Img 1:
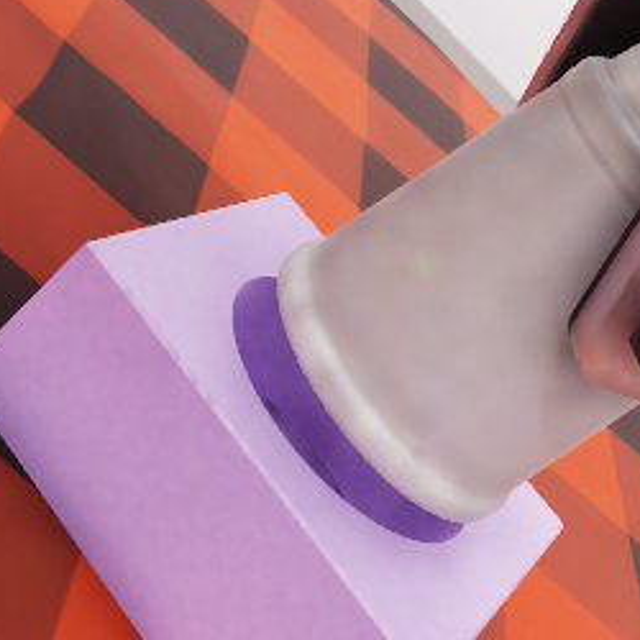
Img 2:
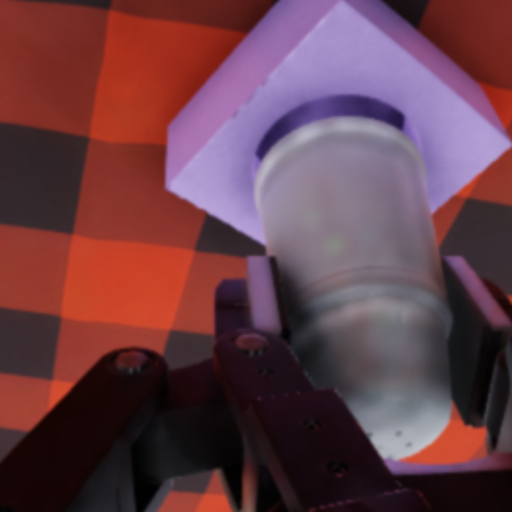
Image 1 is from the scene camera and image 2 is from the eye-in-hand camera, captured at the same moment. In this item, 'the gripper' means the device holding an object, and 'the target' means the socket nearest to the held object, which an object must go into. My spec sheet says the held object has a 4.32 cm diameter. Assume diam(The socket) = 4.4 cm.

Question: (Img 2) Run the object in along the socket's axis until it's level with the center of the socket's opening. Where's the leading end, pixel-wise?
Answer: [336, 169]

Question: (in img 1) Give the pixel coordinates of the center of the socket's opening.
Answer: [351, 402]

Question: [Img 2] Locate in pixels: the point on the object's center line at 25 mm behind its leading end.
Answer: [353, 258]

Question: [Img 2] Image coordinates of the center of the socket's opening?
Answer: [338, 168]

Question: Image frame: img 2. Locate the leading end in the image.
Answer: [340, 183]

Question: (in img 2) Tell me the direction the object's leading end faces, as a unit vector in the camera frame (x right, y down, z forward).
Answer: [0.02, -0.76, 0.64]

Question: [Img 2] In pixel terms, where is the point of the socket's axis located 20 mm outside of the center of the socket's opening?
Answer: [350, 219]

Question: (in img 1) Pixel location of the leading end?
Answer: [383, 382]

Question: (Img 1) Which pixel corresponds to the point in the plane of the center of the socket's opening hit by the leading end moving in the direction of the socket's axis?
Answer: [354, 405]

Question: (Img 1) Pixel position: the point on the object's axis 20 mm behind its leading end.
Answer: [502, 302]

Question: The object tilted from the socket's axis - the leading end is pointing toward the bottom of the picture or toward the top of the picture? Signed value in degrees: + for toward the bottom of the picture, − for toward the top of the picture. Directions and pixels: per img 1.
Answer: -4

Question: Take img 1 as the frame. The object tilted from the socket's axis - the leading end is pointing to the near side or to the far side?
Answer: near side

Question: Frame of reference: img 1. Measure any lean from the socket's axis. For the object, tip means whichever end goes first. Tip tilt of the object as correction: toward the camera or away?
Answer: As correction, the tip should be tilted 2° away from the camera.

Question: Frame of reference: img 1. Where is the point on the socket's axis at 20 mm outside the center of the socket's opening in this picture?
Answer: [458, 316]
